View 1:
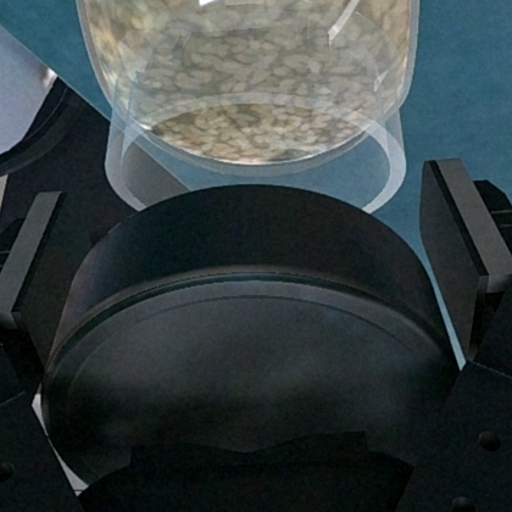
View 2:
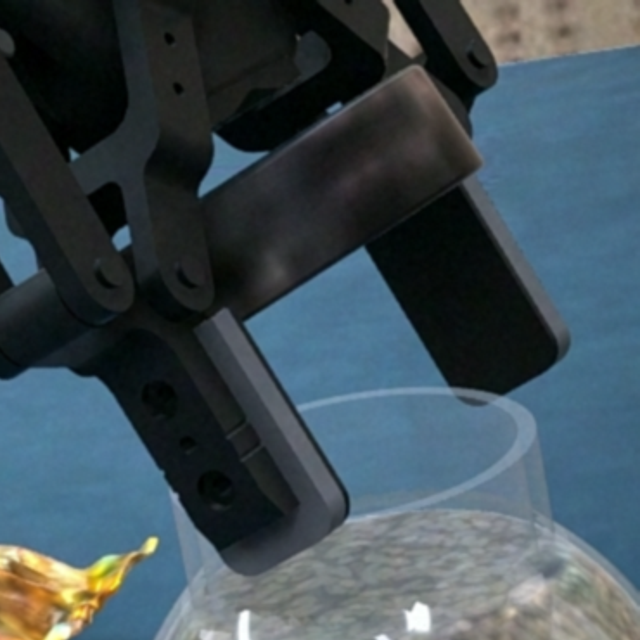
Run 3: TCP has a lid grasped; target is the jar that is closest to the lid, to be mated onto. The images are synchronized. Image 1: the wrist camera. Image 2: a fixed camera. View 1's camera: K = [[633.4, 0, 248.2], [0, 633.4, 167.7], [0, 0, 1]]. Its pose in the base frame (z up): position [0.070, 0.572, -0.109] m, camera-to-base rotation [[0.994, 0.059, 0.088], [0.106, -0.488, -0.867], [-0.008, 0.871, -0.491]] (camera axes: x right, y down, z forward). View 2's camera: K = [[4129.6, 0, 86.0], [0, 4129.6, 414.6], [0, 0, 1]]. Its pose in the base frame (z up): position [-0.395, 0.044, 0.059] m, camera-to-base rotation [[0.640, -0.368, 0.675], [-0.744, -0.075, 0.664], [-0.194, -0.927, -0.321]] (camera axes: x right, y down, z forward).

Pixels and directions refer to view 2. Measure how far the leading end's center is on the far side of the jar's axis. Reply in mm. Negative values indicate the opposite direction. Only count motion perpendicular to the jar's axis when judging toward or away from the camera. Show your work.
View 2: leading end at (313, 276), jar at (351, 455)
View 1: leading end at (251, 331), jar at (255, 180)
Let g be the gap along the axis, d the offset away from view 2's camera, and s the offset to the right in view 2
s ≈ -0.8 mm
In view 2 it looks 29.4 mm out along the axis: 0.94 g + 0.34 d = 29.4
In view 1 it looks -0.5 mm across the axis (right is positive): 0.83 d + 0.56 s = -0.5
Solving: g = 31.3 mm, d = -0.1 mm
Answer: -0.1
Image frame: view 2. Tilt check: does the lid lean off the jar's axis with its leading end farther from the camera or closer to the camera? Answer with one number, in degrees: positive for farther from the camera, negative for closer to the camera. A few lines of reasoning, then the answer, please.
If it were straight, the lid would be seen about 73° from end-on
It's seen about 89° from end-on
Its back end leans 89 - 73 = 16° farther from the camera, so its leading end points closer to the camera
Answer: -16
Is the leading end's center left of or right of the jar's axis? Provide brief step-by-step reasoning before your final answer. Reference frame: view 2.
Leading end at (313, 276), jar at (351, 455)
Gap along the axis ≈ 31.3 mm
Pushed straight on, it lands at (347, 456)
Its miss has a component of 5.0 px left
Scale that way ≈ 6.16 px/mm
Offset = 5.0 / 6.16 = 0.8 mm
Answer: left
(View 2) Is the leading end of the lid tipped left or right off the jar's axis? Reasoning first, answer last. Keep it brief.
Leading end at (313, 276)
10 mm back along its center line: (279, 223)
If it were straight, that would be at (302, 217)
The difference has a component of 23.5 px left
At about 6.27 px/mm, that's 23.5 / 6.27 = 3.7 mm
Its back end leans asin(3.7 / 10) = 22° that way, so its leading end points right
Answer: right
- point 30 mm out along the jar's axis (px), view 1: (254, 325)
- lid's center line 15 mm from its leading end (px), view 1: (252, 402)
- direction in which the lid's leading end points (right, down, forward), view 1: [0.00, -0.55, 0.84]
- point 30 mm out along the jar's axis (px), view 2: (319, 282)
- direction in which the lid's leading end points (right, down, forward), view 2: [0.54, 0.84, 0.01]
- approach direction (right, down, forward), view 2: [0.19, 0.93, 0.32]
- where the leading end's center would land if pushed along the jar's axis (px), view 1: (252, 178)
